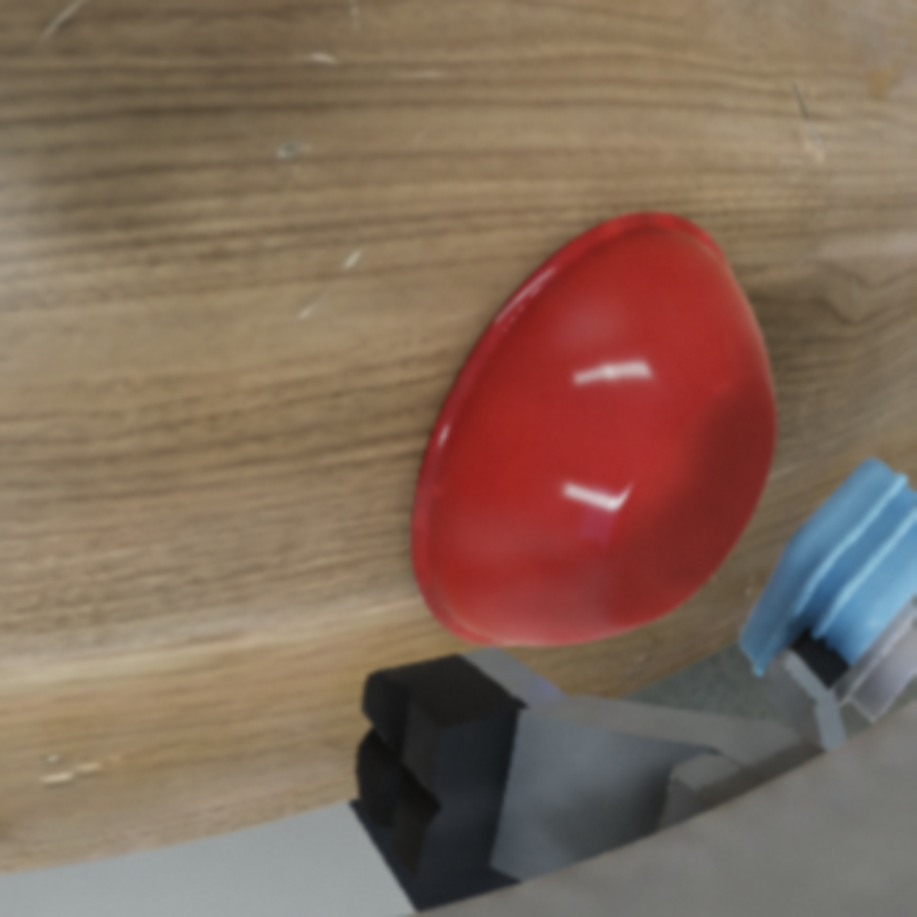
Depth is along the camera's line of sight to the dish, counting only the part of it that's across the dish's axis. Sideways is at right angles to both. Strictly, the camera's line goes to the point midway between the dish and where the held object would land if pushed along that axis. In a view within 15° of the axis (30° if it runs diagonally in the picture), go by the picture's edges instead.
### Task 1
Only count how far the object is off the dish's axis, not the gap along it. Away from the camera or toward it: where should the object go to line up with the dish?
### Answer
Away from it

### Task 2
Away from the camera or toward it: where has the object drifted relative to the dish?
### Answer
Toward it

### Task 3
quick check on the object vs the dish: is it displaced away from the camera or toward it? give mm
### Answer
toward the camera, 4.8 mm

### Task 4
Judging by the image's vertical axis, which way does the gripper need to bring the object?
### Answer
Down

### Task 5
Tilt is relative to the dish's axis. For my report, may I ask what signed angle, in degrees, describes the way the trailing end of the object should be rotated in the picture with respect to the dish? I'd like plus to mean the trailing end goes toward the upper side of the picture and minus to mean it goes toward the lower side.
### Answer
+9°

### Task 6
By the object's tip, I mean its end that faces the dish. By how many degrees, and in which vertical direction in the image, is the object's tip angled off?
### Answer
9° up

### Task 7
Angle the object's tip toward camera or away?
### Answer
away

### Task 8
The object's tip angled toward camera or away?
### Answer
toward
